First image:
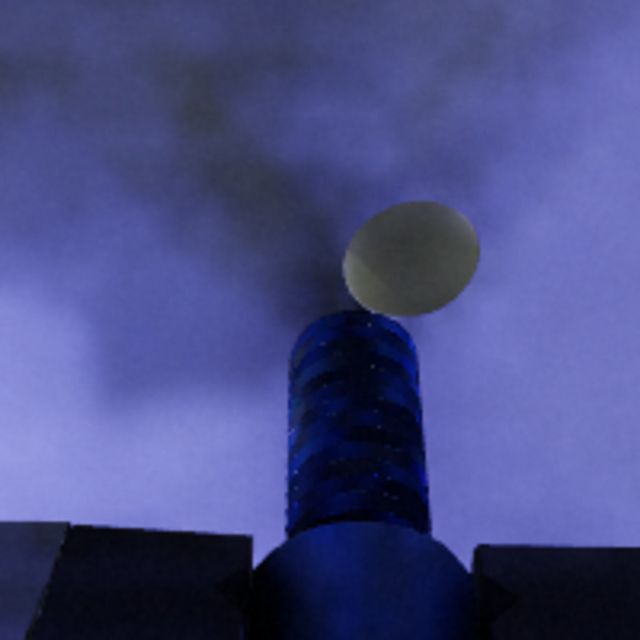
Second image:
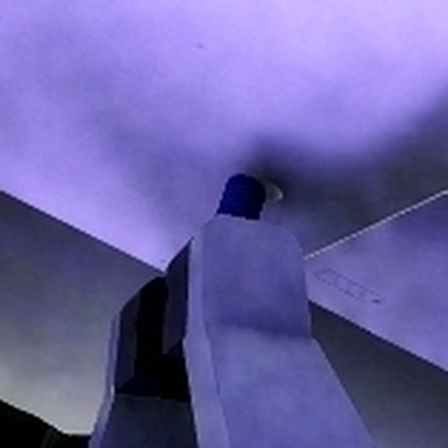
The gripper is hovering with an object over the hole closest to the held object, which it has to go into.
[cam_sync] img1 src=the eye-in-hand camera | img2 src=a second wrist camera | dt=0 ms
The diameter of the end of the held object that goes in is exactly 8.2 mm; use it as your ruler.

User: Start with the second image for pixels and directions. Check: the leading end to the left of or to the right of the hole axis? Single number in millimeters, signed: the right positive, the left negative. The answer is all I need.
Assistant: -2.8
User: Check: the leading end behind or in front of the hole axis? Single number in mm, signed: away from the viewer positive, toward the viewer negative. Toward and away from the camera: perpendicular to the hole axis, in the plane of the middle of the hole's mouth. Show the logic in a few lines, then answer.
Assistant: The second image: leading end at (246, 188), hole at (260, 189)
The first image: leading end at (353, 355), hole at (412, 261)
Let g be the gap along the axis, d the offset away from the second image's camera, and s the offset to the right in the second image
s ≈ -2.8 mm
In the second image it looks 0.7 mm out along the axis: 0.9 g + 0.44 d = 0.7
In the first image it looks -5.7 mm across the axis (right is positive): 1.0 d + 0.05 s = -5.7
Solving: g = 3.5 mm, d = -5.6 mm
Answer: -5.6
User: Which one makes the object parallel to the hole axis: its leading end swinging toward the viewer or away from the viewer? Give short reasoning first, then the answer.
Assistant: Leading end at (246, 188)
10 mm back along its center line: (233, 229)
If it were straight, that would be at (230, 233)
The difference has a component of 3.8 px toward the viewer
At about 2.08 px/mm, that's 3.8 / 2.08 = 1.8 mm
Its back end leans asin(1.8 / 10) = 10° that way, so its leading end points away from the viewer
Answer: Toward
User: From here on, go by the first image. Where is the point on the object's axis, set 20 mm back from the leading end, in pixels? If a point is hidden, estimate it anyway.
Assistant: (357, 607)
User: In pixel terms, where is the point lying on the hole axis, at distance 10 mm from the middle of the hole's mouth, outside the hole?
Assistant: (449, 359)
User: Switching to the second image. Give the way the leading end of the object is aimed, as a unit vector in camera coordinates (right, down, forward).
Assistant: [0.26, -0.64, 0.72]
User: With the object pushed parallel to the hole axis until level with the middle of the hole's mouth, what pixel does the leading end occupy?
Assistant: (252, 173)
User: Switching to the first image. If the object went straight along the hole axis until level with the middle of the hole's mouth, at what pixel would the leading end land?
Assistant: (343, 320)
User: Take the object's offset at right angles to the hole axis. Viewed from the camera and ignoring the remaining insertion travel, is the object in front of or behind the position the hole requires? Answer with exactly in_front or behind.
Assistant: behind
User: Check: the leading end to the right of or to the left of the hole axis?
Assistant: Left
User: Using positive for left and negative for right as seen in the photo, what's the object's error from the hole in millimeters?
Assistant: +5.6 mm
